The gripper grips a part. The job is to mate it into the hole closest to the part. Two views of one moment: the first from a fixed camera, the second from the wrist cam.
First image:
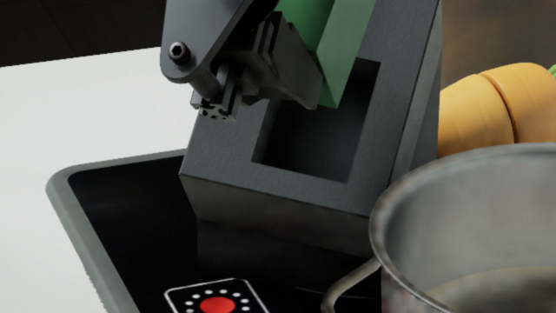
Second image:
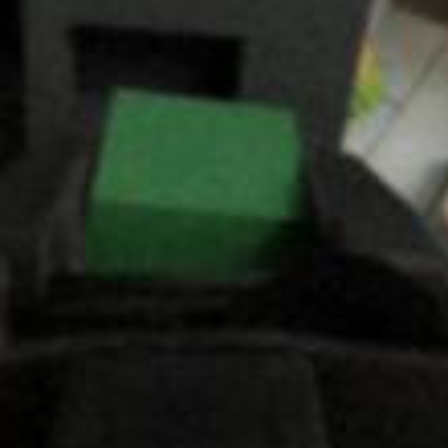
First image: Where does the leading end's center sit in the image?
(316, 44)
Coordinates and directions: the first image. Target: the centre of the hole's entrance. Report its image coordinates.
(316, 111)
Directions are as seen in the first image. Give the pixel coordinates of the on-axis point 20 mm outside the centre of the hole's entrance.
(311, 85)
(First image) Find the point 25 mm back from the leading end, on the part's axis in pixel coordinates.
(301, 4)
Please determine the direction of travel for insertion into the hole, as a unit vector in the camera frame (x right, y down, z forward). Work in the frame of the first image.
[0.10, 0.37, 0.92]
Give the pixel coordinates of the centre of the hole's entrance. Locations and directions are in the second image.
(152, 85)
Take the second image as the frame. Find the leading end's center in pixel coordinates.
(195, 151)
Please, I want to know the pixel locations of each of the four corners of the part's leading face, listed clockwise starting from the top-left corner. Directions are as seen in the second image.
(114, 87), (292, 110), (270, 210), (101, 192)
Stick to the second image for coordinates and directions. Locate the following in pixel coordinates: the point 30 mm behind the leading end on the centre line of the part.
(193, 244)
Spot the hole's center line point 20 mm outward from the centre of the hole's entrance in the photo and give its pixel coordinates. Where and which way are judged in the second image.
(145, 136)
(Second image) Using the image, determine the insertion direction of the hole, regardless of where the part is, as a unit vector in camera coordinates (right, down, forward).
[-0.07, -0.49, 0.87]
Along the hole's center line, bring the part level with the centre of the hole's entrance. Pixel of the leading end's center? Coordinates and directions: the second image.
(198, 85)
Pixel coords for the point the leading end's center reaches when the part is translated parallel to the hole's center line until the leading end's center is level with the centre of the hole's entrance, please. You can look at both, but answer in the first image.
(322, 79)
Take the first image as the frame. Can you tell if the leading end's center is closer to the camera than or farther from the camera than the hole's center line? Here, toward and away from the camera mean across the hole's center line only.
Farther
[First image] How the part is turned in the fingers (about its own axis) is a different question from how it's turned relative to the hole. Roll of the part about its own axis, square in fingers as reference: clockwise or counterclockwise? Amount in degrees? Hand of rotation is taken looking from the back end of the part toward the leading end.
Clockwise, 7 degrees
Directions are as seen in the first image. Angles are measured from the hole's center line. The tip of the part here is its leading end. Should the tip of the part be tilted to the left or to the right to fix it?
The tip should be tilted to the left.
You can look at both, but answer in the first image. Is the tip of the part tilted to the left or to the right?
The tip is tilted to the right.
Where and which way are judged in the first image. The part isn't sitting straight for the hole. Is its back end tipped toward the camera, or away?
Away
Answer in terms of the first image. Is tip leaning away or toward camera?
toward
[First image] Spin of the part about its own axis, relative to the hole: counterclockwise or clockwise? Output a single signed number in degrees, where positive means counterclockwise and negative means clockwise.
-3
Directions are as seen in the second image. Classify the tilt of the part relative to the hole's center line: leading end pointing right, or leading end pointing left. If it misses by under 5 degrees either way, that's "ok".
ok
